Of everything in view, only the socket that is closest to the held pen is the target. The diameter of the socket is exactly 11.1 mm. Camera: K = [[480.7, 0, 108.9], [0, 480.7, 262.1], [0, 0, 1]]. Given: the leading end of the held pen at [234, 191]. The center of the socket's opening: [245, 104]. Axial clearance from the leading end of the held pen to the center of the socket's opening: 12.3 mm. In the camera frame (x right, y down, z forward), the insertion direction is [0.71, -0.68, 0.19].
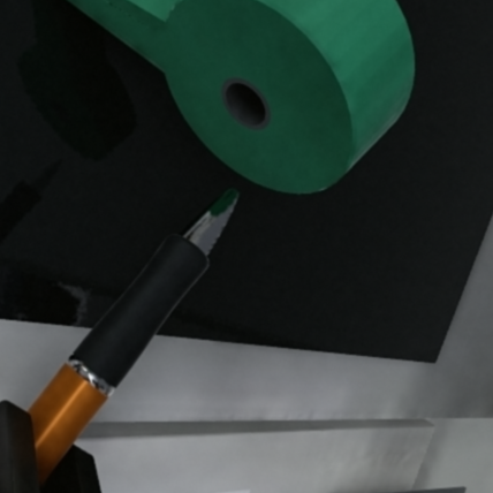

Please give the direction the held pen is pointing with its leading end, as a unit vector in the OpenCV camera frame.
[0.62, -0.76, 0.17]

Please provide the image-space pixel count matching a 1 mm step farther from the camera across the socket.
2.7

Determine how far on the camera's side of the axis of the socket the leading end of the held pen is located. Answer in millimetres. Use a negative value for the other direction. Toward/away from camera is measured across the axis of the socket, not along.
-8.3

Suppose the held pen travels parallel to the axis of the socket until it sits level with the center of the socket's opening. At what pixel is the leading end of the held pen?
[268, 158]

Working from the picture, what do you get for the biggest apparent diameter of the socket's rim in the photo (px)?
49 px

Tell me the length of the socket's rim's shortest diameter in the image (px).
30 px
